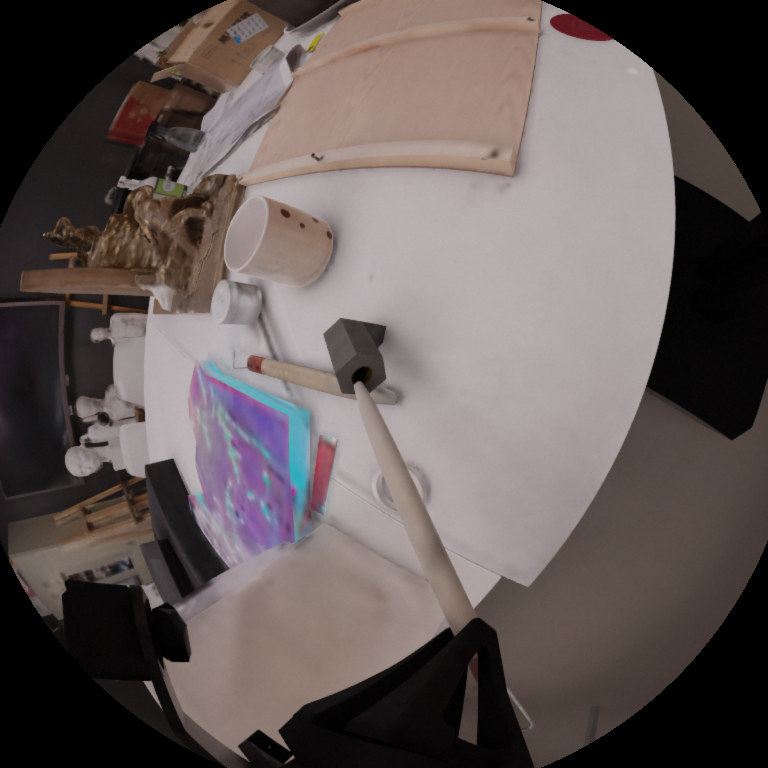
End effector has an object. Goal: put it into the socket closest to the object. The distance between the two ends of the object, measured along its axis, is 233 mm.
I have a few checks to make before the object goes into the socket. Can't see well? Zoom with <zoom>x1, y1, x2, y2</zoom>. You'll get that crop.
<zoom>300, 360, 400, 460</zoom>
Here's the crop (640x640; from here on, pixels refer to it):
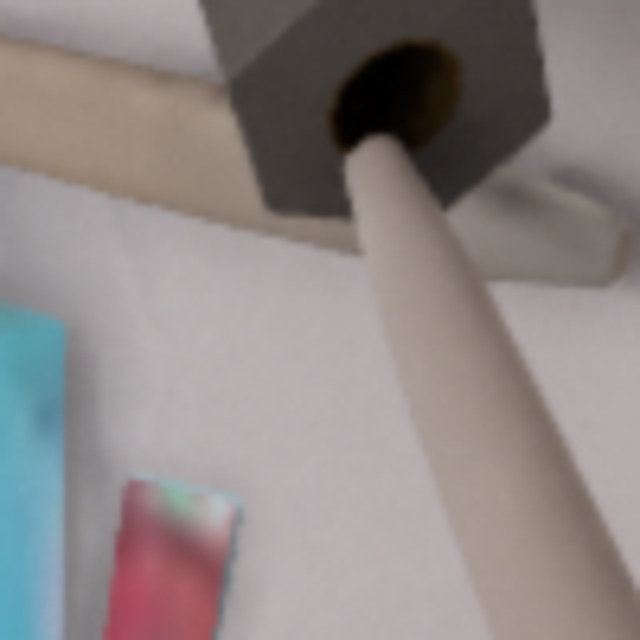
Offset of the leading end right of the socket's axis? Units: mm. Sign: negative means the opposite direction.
-4.8
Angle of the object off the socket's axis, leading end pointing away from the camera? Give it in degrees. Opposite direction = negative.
-6
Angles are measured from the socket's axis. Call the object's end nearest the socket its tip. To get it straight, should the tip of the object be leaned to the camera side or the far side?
Lean it 6° to the far side.
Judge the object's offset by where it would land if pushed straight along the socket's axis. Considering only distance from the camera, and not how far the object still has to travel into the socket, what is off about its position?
It is too far from the camera
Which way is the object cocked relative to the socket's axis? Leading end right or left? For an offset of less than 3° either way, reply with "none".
none
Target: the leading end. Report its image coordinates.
(369, 153)
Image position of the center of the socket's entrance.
(395, 102)
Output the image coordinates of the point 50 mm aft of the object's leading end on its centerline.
(525, 520)
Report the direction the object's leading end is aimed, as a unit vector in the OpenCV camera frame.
[-0.34, -0.68, 0.65]
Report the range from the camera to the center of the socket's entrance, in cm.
19.7 cm
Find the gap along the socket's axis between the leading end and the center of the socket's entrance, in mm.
1.2 mm
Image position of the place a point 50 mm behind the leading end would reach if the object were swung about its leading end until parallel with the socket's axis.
(509, 494)
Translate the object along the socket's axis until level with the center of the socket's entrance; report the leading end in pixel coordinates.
(366, 146)
